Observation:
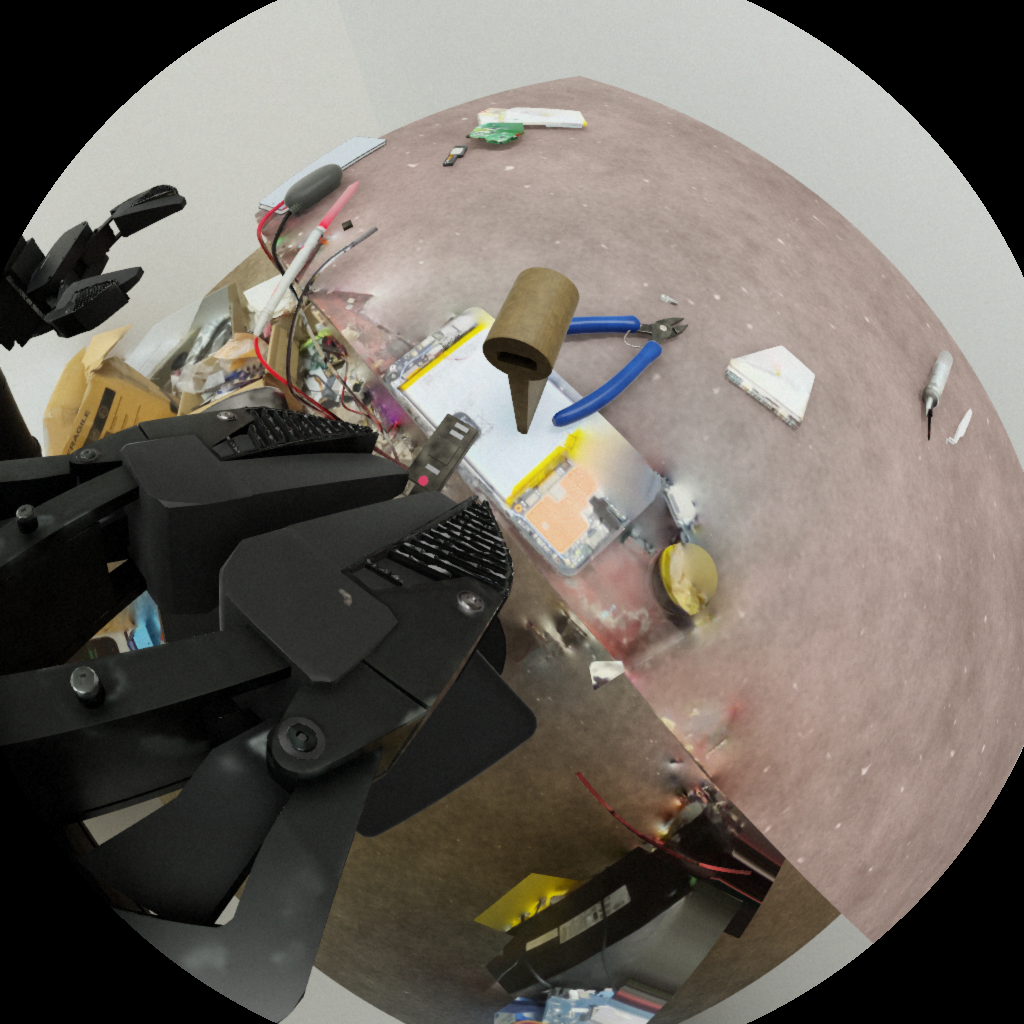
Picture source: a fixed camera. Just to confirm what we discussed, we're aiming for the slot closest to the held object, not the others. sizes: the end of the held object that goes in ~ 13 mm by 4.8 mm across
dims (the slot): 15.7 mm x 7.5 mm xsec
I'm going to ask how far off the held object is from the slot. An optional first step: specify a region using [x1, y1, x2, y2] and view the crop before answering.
[380, 280, 670, 570]
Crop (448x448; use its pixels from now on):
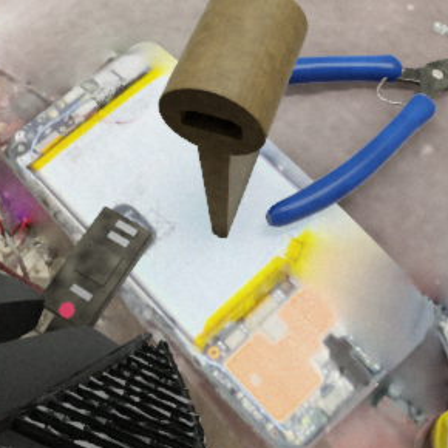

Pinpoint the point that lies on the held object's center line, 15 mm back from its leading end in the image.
[90, 276]

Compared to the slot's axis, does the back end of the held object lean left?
yes

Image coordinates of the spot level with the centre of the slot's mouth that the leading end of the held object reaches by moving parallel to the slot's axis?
[179, 110]

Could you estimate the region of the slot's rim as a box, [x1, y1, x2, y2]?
[179, 110, 242, 139]

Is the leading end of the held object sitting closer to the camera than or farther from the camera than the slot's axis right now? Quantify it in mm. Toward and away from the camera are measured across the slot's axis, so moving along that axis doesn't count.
0.3 mm closer

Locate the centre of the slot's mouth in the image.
[210, 123]

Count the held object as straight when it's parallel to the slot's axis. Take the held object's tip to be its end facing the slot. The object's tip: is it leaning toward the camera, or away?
toward

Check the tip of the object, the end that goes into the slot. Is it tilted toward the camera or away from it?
Toward the camera

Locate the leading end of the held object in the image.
[129, 221]

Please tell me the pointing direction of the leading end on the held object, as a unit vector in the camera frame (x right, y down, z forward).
[0.54, -0.83, 0.13]

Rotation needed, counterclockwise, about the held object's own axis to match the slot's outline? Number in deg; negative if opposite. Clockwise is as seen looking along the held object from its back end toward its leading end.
1.4

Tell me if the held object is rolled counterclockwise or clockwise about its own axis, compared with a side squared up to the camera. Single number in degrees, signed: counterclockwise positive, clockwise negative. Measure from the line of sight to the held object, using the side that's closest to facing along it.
20.3

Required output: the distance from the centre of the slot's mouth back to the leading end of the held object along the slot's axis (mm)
31.0

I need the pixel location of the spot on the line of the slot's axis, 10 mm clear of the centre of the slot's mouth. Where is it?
[196, 157]
